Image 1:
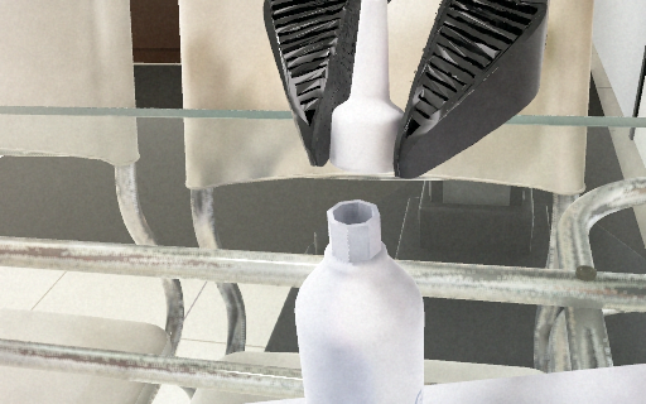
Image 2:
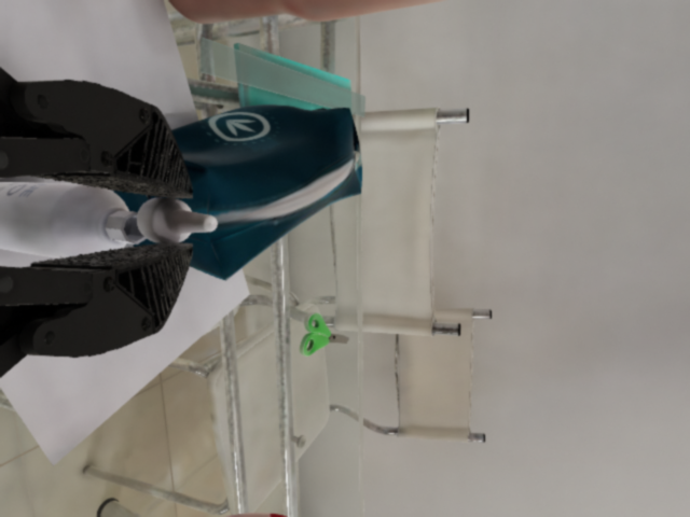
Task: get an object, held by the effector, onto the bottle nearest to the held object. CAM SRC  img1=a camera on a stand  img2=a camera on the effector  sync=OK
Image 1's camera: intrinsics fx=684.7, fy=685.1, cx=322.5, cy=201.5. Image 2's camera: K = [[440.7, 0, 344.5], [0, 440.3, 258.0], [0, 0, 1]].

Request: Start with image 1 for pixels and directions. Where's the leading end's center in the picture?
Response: (366, 164)

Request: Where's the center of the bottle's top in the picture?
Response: (353, 213)

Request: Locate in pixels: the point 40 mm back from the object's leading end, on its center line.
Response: (374, 5)

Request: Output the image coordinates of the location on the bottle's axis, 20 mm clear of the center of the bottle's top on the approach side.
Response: (349, 147)

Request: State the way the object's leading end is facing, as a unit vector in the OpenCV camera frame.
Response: [-0.03, 0.95, 0.32]

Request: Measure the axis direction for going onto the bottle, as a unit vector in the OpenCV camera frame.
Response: [0.07, 0.86, 0.50]

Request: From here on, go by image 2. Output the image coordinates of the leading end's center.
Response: (158, 220)

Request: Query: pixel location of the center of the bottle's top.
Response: (135, 228)

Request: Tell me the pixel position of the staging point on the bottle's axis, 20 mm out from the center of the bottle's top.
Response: (166, 231)

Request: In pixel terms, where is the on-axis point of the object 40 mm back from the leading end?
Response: (208, 223)

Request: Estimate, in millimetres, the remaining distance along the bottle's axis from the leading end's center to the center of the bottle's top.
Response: 15.3 mm

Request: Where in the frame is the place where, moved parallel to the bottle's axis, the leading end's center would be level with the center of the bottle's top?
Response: (135, 218)

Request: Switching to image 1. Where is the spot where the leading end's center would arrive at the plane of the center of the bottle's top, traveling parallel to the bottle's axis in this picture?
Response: (368, 214)

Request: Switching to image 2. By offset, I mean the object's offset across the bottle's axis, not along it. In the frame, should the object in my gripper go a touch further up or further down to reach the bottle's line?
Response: down

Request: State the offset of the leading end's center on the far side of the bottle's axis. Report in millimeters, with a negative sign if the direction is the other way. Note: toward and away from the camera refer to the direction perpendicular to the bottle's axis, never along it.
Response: -0.5

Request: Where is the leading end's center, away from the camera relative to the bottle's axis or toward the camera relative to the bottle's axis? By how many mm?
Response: Toward, 0.5 mm

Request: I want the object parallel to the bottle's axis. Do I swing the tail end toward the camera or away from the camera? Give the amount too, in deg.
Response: Away, 13.2°
